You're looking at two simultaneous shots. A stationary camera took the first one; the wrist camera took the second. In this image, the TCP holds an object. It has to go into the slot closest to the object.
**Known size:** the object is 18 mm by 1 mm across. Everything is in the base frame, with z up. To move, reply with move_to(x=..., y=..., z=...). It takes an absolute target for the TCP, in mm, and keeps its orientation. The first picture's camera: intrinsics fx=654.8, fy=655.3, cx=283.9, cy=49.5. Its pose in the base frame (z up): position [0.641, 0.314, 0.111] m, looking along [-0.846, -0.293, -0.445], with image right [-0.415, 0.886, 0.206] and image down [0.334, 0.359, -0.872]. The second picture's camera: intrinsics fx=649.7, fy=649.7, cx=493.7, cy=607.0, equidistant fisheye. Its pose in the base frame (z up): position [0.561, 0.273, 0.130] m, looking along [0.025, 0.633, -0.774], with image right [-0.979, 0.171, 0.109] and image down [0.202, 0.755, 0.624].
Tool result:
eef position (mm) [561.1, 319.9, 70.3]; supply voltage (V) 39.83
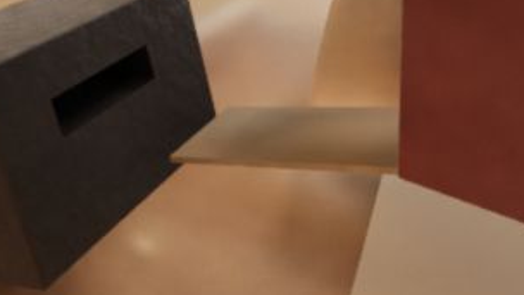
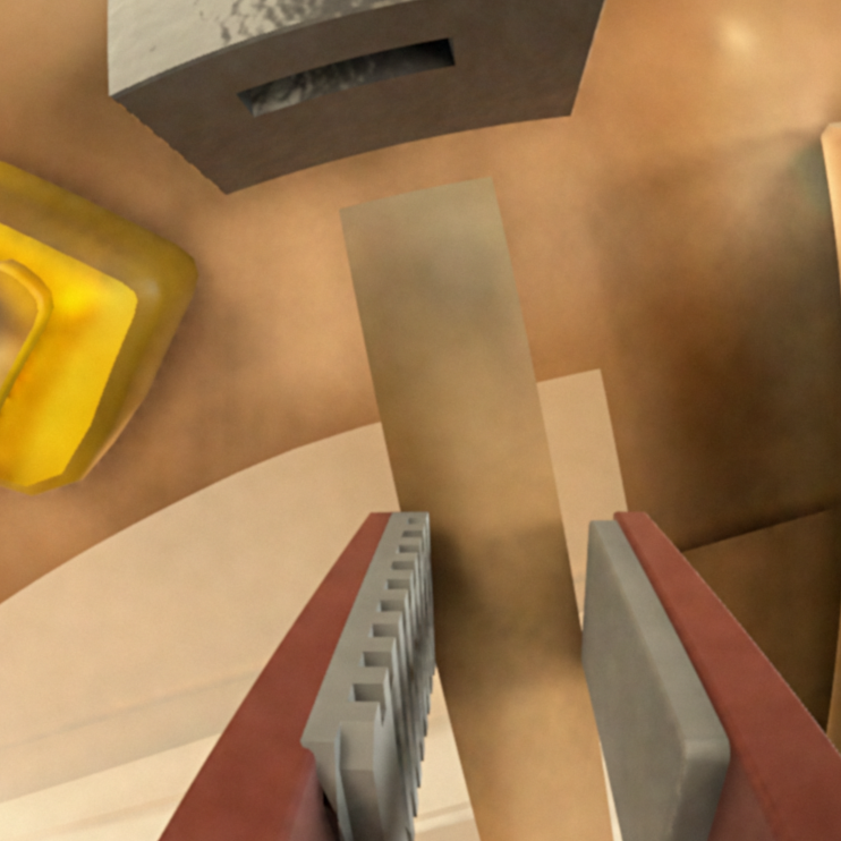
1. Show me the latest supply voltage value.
39.83 V
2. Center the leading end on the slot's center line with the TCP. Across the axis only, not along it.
move_to(x=565.4, y=315.9, z=79.1)
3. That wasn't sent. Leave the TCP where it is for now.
move_to(x=561.1, y=319.9, z=70.3)
